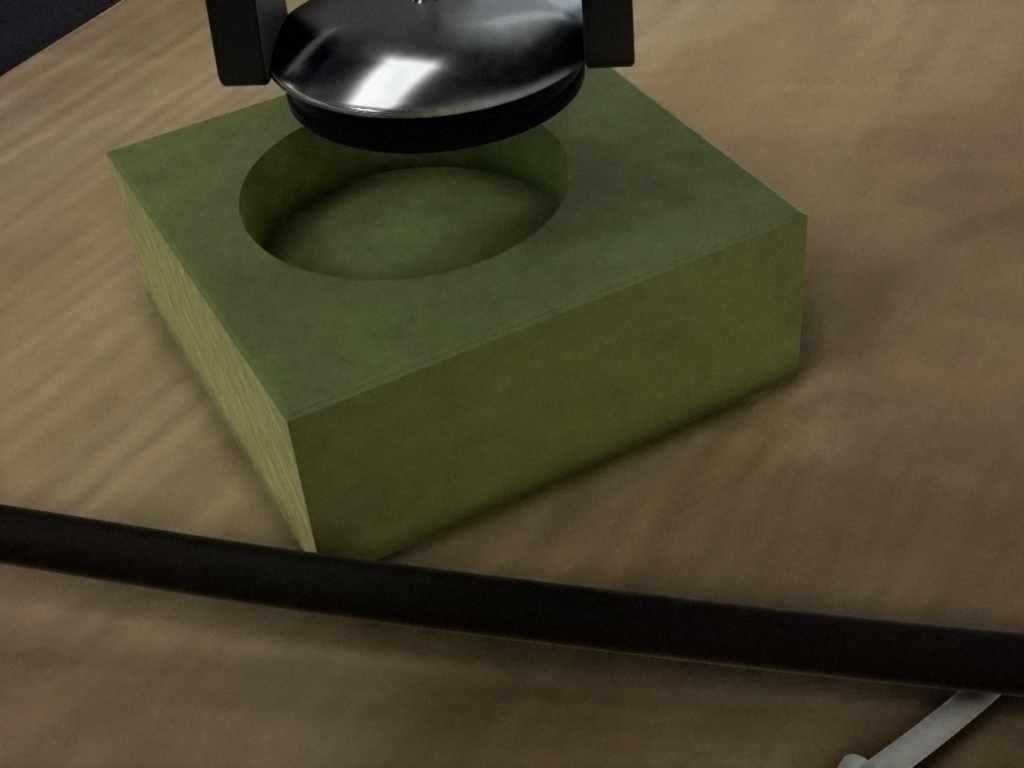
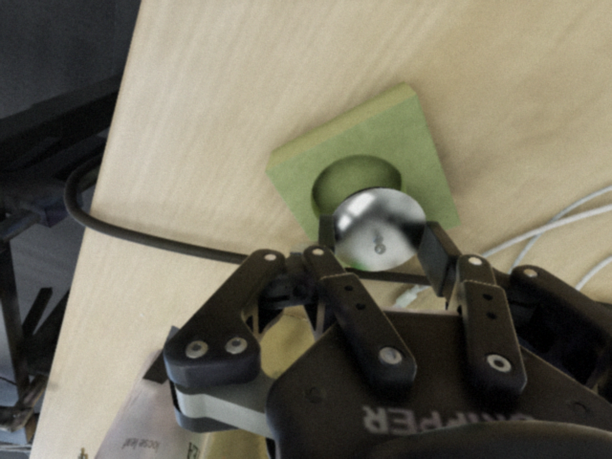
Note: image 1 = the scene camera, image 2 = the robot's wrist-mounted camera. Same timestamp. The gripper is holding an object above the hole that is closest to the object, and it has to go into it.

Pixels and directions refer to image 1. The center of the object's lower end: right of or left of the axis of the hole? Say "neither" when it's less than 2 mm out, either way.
Right
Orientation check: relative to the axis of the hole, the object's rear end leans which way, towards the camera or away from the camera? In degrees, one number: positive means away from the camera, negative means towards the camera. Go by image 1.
2
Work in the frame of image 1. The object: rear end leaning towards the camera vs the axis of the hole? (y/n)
No
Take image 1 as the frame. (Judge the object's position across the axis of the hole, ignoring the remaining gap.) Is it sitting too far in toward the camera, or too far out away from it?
Too far in toward the camera
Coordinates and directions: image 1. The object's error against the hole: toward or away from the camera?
Toward
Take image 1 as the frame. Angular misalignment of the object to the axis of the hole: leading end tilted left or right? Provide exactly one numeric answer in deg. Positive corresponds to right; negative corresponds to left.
0
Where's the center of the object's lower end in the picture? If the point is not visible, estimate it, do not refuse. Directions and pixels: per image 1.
(436, 80)
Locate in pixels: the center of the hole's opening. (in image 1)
(404, 180)
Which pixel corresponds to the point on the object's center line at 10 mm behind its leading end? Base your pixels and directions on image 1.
(429, 20)
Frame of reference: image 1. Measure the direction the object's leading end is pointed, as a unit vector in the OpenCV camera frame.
[0.07, 0.79, 0.61]
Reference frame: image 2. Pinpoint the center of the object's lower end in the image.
(374, 225)
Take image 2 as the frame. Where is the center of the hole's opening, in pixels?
(357, 199)
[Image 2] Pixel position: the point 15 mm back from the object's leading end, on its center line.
(378, 241)
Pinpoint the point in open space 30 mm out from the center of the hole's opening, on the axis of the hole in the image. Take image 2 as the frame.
(362, 228)
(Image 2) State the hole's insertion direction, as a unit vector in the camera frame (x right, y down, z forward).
[0.05, -0.57, 0.82]
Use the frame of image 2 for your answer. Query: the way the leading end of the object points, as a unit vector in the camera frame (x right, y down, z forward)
[0.05, -0.53, 0.85]
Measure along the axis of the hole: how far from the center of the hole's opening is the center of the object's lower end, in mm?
20.4 mm
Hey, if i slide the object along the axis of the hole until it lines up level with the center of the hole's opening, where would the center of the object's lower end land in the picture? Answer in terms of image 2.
(370, 206)
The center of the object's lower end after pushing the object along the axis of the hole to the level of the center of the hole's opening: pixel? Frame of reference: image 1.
(449, 192)
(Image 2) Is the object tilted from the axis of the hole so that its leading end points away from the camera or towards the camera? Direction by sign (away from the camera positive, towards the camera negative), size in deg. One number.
2
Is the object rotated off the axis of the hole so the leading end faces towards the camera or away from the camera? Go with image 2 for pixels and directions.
Away
